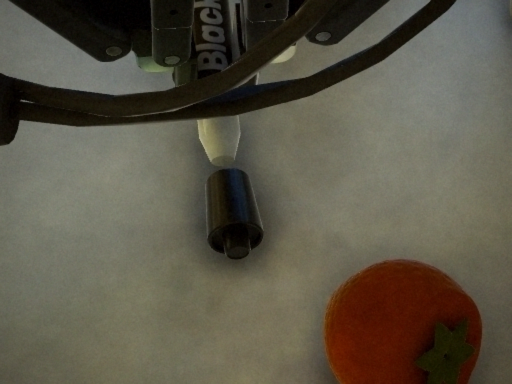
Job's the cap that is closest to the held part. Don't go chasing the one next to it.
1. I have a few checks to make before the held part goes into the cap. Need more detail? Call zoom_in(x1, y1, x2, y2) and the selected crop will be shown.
zoom_in(140, 40, 330, 230)
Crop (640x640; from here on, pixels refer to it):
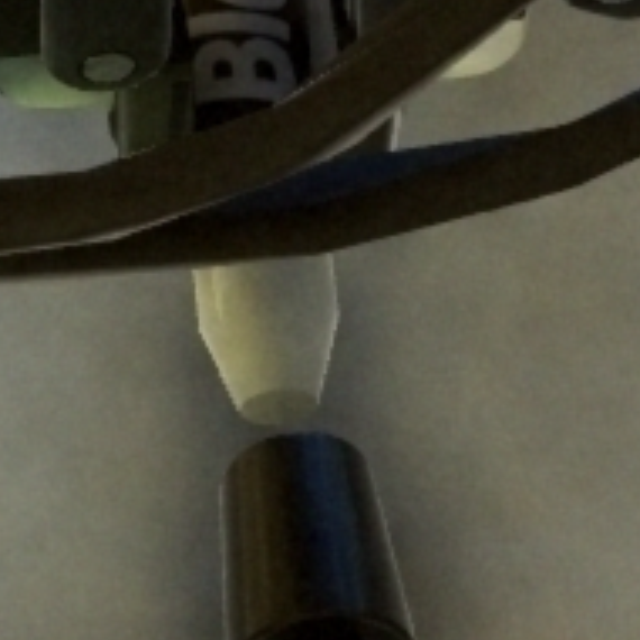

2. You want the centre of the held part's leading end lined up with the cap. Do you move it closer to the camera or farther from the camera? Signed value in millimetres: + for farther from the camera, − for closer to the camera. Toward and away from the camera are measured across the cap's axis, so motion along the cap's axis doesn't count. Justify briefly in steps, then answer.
Leading end at [278, 407], cap at [295, 478]
Gap along the axis ≈ 6.1 mm
Pushed straight in, it lands at [285, 454]
Its miss has a component of 25.4 px closer to the camera
Scale that way ≈ 6.05 px/mm
Offset = 25.4 / 6.05 = 4.2 mm
=> 4.2

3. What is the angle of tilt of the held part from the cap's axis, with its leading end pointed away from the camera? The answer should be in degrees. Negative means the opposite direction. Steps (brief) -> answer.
Leading end at [278, 407]
30 mm back along its center line: [250, 155]
If it were straight, that would be at [247, 192]
The difference has a component of 40.5 px closer to the camera
At about 6.43 px/mm, that's 40.5 / 6.43 = 6.3 mm
Its tail end leans asin(6.3 / 30) = 12° that way, so its leading end points farther from the camera
=> 12

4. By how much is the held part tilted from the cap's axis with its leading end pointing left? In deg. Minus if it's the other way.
1

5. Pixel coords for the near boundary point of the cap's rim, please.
[289, 434]

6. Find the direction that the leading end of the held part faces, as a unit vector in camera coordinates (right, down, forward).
[0.12, 0.90, -0.42]

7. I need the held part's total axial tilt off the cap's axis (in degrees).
12°
